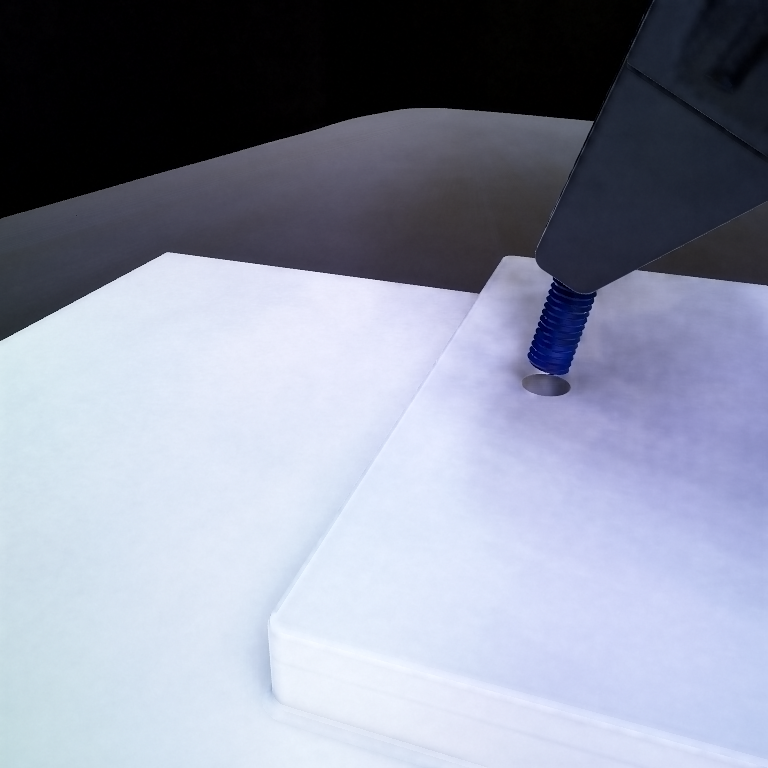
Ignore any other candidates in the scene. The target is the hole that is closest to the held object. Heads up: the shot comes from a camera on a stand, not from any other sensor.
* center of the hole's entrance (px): (546, 384)
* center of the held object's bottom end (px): (547, 363)
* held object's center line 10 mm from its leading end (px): (564, 315)
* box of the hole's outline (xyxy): [522, 373, 570, 395]
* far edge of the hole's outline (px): (547, 373)
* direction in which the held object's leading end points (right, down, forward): [-0.19, 0.84, 0.50]
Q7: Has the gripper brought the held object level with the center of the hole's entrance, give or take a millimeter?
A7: no
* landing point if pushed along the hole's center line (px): (544, 391)
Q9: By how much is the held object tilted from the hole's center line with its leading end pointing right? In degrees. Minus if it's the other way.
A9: -11
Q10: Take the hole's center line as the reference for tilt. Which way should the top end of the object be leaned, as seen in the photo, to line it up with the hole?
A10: Left
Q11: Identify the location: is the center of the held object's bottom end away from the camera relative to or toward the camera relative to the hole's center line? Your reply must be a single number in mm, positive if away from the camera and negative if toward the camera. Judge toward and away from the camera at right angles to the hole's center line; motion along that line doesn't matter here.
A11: -3
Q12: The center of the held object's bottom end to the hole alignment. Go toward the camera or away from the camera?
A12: away
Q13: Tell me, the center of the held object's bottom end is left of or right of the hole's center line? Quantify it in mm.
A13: 0 mm
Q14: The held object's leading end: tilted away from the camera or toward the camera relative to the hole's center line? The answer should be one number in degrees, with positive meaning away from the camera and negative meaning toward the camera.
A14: 0
